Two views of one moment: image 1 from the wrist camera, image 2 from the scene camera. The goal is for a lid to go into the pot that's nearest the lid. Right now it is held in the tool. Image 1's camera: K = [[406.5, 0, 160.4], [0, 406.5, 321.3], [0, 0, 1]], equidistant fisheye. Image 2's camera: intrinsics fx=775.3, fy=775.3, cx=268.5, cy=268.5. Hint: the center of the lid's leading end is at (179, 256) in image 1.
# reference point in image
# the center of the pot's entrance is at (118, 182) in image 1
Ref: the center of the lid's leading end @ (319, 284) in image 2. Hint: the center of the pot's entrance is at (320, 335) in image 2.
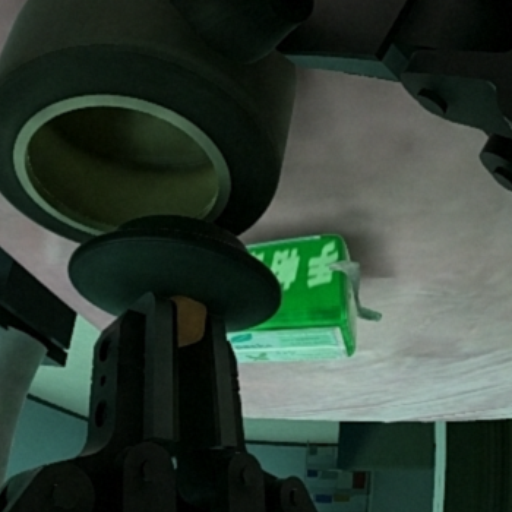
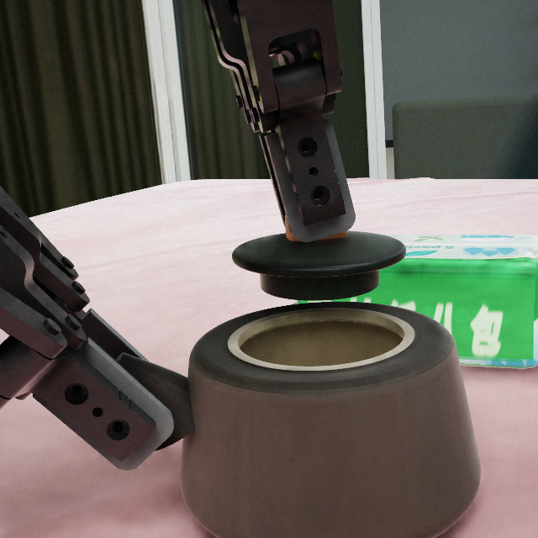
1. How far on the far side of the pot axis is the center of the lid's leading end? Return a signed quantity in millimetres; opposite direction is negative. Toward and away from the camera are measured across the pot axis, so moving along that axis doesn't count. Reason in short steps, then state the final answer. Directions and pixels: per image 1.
Image 1: leading end at (179, 256), pot at (118, 182)
Image 2: leading end at (319, 284), pot at (320, 335)
Let g be the gap along the axis, d the offset away from image 1's camera, and s the offset to the right in image 1
s ≈ 20.7 mm
In image 1 it looks 16.3 mm out along the axis: 0.77 g + 0.63 d - 0.08 s = 16.3
In image 2 it looks 1.0 mm across the axis (right is positive): 0.81 d - 0.58 s = 1.0
Solving: g = 10.2 mm, d = 16.1 mm
Answer: 16.1
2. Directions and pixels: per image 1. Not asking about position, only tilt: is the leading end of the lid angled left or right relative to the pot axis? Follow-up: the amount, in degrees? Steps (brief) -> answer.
Leading end at (179, 256)
10 mm back along its center line: (174, 286)
If it were straight, that would be at (175, 286)
The difference has a component of 0.5 px left
At about 3.52 px/mm, that's 0.5 / 3.52 = 0.1 mm
Its back end leans asin(0.1 / 10) = 1° that way, so its leading end points right
Answer: 1° right
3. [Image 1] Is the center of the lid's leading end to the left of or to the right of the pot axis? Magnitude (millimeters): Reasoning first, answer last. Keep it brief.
Leading end at (179, 256), pot at (118, 182)
Gap along the axis ≈ 10.1 mm
Pushed straight in, it lands at (183, 228)
Its miss has a component of 71.8 px right
Scale that way ≈ 3.47 px/mm
Offset = 71.8 / 3.47 = 20.7 mm
Answer: 20.7 mm right
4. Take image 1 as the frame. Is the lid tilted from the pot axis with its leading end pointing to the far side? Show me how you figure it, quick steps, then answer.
Leading end at (179, 256)
10 mm back along its center line: (174, 286)
If it were straight, that would be at (175, 286)
The difference has a component of 0.4 px to the far side
At about 1.61 px/mm, that's 0.4 / 1.61 = 0.2 mm
Its back end leans asin(0.2 / 10) = 1° that way, so its leading end points to the near side
Answer: no
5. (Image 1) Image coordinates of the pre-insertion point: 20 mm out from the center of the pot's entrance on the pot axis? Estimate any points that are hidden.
(103, 243)
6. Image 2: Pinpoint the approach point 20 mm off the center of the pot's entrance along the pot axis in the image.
(316, 276)
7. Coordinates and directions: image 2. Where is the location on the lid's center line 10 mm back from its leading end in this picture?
(318, 256)
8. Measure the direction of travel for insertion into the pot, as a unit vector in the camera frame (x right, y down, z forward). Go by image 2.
[0.08, 0.97, 0.24]
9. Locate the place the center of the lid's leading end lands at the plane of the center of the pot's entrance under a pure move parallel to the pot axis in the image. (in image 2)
(321, 311)
